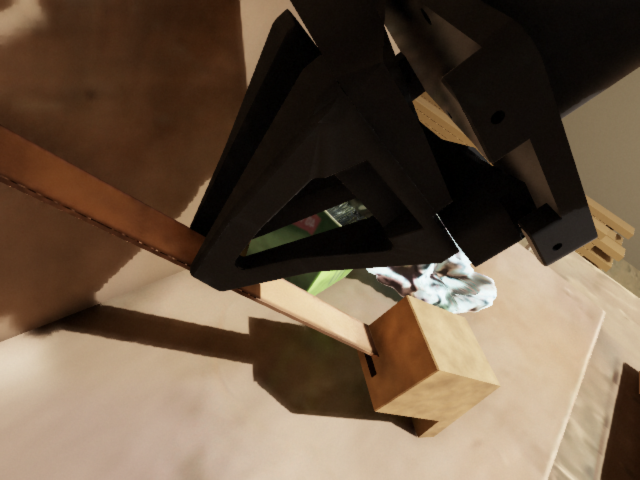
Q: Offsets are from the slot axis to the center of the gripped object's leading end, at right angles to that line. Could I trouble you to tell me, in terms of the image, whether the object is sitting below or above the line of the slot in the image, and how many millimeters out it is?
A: Above, 8.1 mm

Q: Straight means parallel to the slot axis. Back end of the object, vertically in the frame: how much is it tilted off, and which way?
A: 7°, up

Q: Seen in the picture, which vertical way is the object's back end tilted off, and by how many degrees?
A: Up, 7°

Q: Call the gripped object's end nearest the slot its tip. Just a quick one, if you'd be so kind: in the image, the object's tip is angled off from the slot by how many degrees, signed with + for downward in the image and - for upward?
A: +7°

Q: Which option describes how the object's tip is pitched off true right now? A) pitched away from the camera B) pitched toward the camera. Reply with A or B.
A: A

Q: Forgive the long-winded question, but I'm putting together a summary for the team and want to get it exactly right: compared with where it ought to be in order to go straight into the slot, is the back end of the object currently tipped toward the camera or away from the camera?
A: Toward

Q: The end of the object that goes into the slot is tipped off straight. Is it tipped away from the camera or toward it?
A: away

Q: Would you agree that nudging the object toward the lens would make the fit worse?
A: Yes

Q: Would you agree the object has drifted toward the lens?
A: Yes

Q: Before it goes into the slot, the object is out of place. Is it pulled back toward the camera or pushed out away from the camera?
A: Pulled back
